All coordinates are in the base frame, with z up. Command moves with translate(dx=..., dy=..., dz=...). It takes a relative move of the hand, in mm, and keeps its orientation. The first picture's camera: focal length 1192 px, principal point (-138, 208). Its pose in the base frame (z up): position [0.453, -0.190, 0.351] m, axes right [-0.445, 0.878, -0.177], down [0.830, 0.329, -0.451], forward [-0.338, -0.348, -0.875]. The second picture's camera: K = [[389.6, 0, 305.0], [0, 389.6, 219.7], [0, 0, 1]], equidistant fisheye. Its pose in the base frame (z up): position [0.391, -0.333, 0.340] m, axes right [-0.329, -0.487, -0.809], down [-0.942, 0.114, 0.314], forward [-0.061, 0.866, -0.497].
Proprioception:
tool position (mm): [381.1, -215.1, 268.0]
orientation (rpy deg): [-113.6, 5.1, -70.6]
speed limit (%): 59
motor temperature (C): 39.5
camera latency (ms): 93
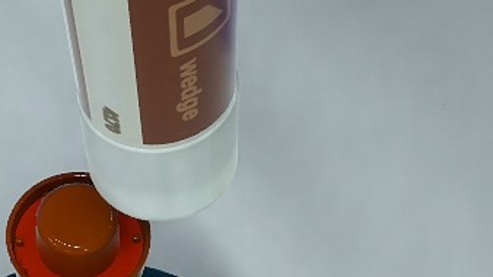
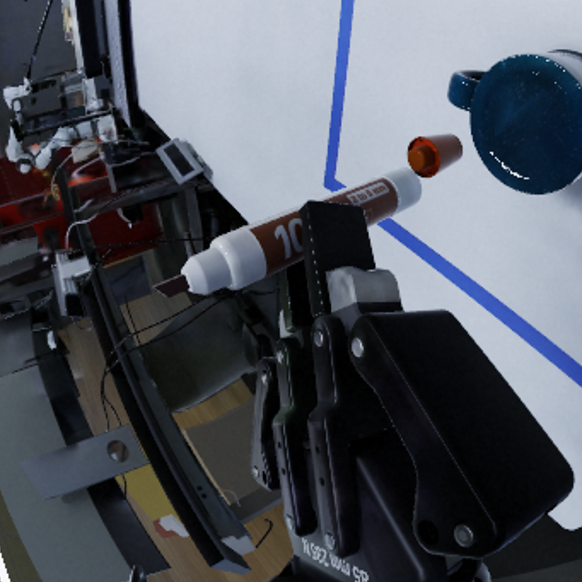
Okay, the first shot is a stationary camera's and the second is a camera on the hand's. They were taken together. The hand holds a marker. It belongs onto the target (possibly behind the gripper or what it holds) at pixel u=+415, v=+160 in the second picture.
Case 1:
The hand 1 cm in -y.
translate(dx=0.0, dy=-10.0, dz=0.0)
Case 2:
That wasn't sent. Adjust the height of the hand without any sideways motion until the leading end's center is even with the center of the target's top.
translate(dx=0.0, dy=0.0, dz=-3.4)
